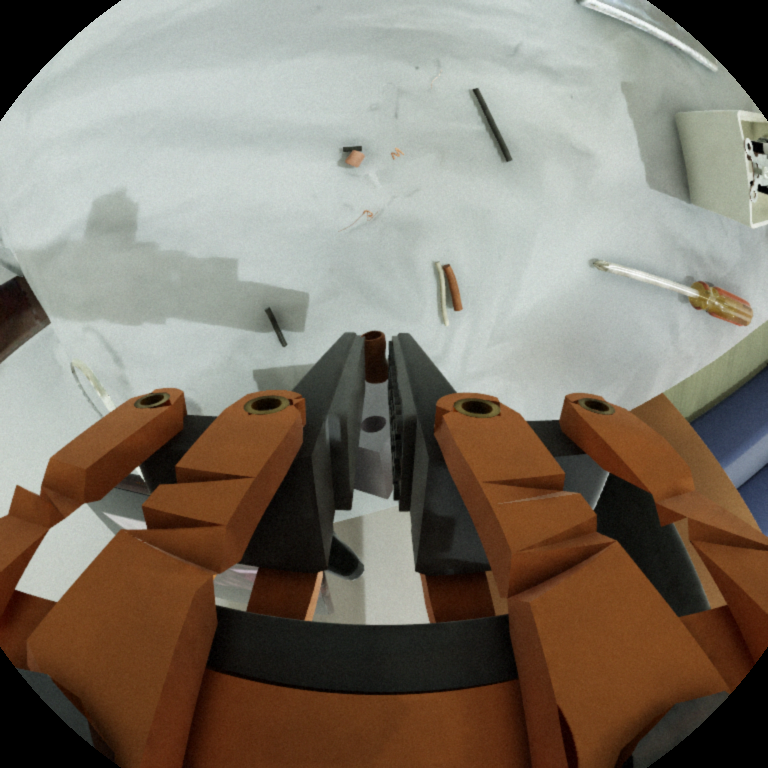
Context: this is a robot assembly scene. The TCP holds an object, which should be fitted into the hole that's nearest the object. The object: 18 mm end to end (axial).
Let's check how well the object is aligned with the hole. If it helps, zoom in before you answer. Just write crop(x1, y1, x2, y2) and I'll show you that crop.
crop(290, 290, 460, 460)
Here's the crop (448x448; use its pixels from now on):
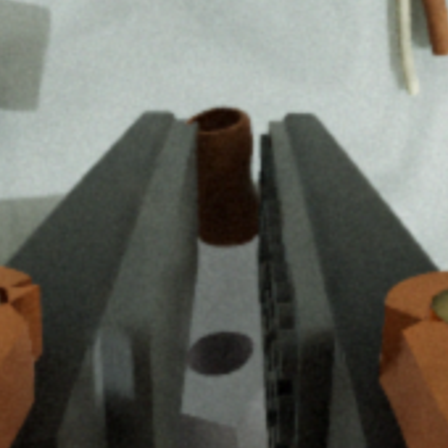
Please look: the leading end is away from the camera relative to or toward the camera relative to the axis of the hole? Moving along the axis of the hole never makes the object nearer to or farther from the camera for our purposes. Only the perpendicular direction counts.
Toward
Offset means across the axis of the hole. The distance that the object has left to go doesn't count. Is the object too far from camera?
No
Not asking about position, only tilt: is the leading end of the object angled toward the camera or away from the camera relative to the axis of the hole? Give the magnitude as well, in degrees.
1° away
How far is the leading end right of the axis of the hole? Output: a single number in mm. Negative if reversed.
4.4
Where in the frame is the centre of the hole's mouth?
[220, 353]
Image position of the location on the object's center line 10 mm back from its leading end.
[223, 171]
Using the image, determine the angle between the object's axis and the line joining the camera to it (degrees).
55
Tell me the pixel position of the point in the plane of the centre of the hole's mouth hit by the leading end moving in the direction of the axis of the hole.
[251, 367]
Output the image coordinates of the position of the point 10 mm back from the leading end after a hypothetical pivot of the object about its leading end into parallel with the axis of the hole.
[222, 170]
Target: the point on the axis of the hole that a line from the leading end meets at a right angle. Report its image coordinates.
[197, 221]
